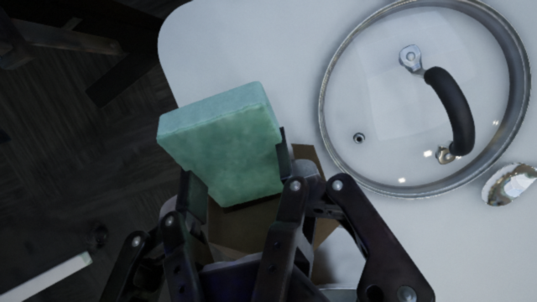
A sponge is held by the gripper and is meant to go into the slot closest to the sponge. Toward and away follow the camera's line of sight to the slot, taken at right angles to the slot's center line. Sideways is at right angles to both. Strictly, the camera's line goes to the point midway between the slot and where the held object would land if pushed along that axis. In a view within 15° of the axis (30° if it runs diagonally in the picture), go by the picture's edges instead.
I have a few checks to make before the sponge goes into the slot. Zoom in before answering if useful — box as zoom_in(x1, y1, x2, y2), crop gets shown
zoom_in(180, 90, 350, 260)
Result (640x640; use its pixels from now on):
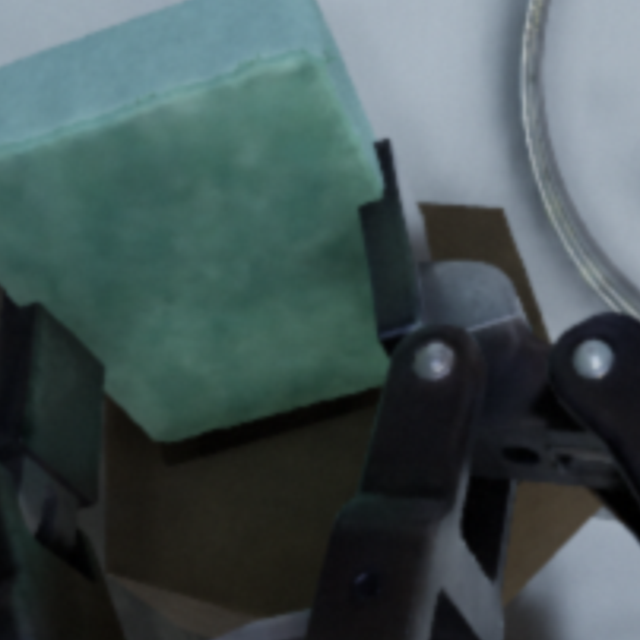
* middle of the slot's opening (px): x=312, y=379
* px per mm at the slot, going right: 5.2
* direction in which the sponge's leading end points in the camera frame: [0.32, 0.59, 0.74]
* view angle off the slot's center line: 37.7°
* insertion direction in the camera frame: [0.34, 0.60, 0.72]

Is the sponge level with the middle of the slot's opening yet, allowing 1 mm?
yes
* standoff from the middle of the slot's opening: 1 mm
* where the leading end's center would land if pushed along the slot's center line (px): x=306, y=375

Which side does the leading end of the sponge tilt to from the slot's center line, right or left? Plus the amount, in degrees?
left, 0.6°

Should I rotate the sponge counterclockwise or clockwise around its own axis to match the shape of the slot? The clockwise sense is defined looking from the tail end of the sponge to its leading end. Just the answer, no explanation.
counterclockwise

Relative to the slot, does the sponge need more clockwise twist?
No.
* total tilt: 1.7°
